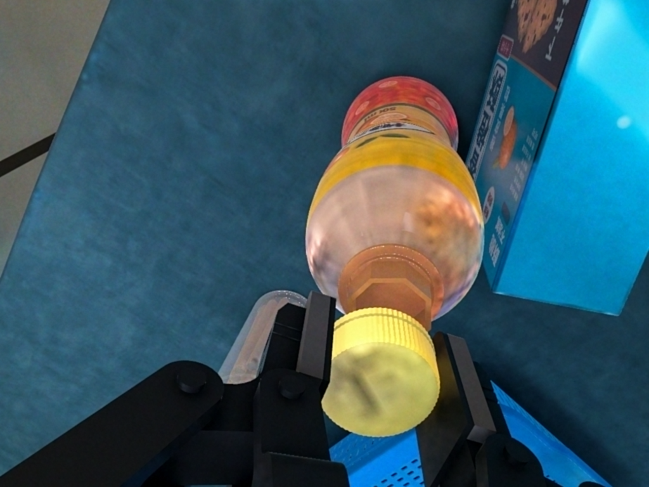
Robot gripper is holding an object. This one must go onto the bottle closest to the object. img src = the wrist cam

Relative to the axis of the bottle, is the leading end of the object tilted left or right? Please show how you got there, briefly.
Leading end at (375, 357)
10 mm back along its center line: (377, 381)
If it were straight, that would be at (374, 382)
The difference has a component of 3.5 px right
At about 4.11 px/mm, that's 3.5 / 4.11 = 0.9 mm
Its rear end leans asin(0.9 / 10) = 5° that way, so its leading end points left
Answer: Left
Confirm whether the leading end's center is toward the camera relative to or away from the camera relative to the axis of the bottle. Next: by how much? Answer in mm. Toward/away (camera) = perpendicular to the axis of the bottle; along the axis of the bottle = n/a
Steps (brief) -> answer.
Leading end at (375, 357), bottle at (389, 314)
Gap along the axis ≈ 15.1 mm
Pushed straight on, it lands at (377, 324)
Its miss has a component of 10.3 px away from the camera
Scale that way ≈ 2.97 px/mm
Offset = 10.3 / 2.97 = 3.5 mm
Answer: 3.5 mm away
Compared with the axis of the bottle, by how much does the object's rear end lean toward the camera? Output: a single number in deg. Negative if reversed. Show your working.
If it were straight, the object would be seen about 37° from end-on
It's seen about 36° from end-on
Its rear end leans 37 - 36 = 1° toward the camera, so its leading end points away from the camera
Answer: 1
